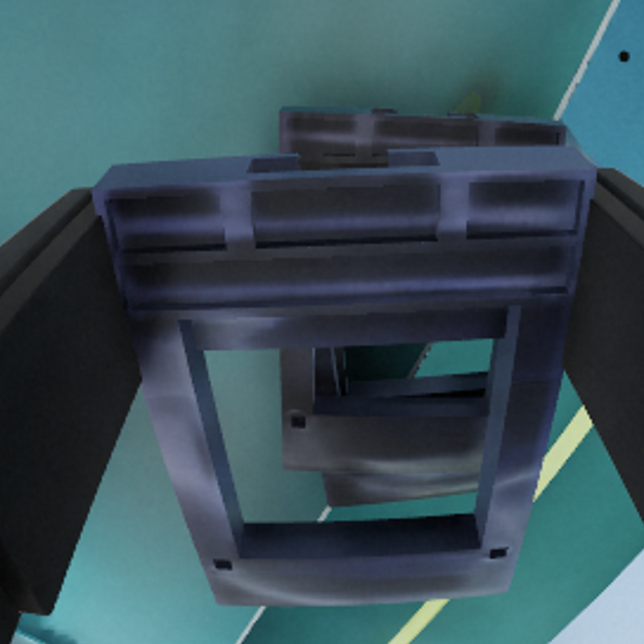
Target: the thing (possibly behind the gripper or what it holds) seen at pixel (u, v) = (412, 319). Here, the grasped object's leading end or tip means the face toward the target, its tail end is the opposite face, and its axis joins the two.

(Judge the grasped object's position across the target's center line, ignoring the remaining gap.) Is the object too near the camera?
Yes
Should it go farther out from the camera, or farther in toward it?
Farther out from the camera, 5.0 mm.
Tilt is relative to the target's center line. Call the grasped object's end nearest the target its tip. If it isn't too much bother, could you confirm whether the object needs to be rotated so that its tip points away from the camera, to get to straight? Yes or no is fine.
Yes
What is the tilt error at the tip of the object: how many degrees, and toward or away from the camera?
7.4° toward the camera
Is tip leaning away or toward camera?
toward
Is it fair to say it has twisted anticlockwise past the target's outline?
Yes
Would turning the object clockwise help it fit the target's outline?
Yes.
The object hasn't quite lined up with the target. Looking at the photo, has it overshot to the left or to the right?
It has overshot to the left.
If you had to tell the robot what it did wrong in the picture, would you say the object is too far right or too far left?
I'd say it's too far left.
